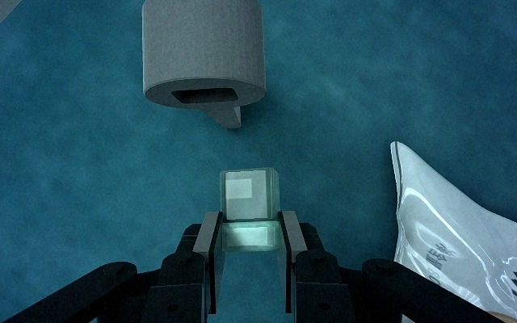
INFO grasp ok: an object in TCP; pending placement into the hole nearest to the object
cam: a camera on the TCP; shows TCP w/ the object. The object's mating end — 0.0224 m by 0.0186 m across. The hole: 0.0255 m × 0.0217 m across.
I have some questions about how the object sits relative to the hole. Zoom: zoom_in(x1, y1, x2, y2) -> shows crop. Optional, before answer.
zoom_in(100, 30, 370, 300)
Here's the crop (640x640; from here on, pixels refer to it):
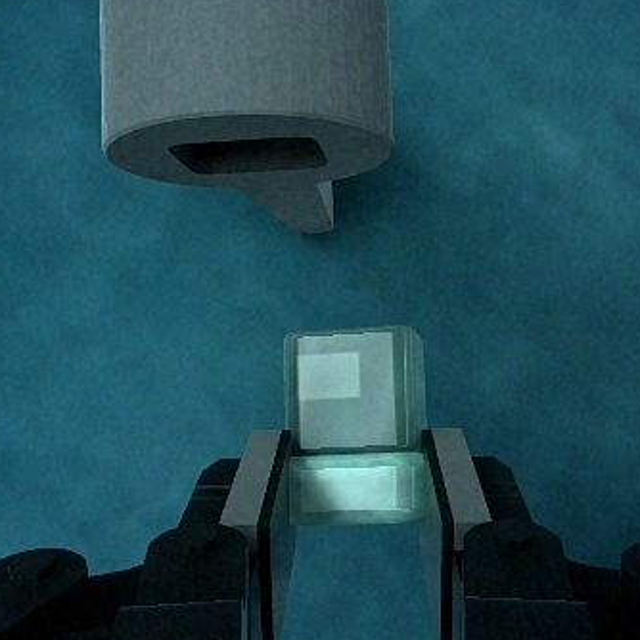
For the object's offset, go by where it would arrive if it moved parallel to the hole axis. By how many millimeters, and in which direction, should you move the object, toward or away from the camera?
2.1 mm toward the camera
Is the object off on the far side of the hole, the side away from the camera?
Yes
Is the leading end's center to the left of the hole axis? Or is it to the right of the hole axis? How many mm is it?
right, 17.0 mm
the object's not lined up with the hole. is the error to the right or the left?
to the right
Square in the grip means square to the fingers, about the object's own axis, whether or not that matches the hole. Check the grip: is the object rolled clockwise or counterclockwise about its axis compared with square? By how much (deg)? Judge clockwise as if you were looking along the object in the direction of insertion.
counterclockwise, 11 degrees
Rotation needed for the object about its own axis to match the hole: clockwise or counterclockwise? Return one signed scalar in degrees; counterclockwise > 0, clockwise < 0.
-5
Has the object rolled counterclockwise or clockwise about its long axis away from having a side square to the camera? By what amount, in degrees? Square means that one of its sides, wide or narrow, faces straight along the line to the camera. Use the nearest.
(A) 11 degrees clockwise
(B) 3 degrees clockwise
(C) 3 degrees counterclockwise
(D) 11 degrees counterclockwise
D
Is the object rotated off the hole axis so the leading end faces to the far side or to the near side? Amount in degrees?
far side, 6 degrees
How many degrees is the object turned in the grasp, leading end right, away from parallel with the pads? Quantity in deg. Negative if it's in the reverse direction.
-1
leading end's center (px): (355, 335)
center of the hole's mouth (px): (251, 157)
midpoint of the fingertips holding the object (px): (357, 499)
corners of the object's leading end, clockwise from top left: (279, 331), (411, 322), (425, 339), (306, 347)
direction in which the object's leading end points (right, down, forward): [-0.04, -0.98, 0.19]
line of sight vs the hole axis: 75 degrees
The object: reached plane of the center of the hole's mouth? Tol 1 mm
no
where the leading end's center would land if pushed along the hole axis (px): (347, 157)
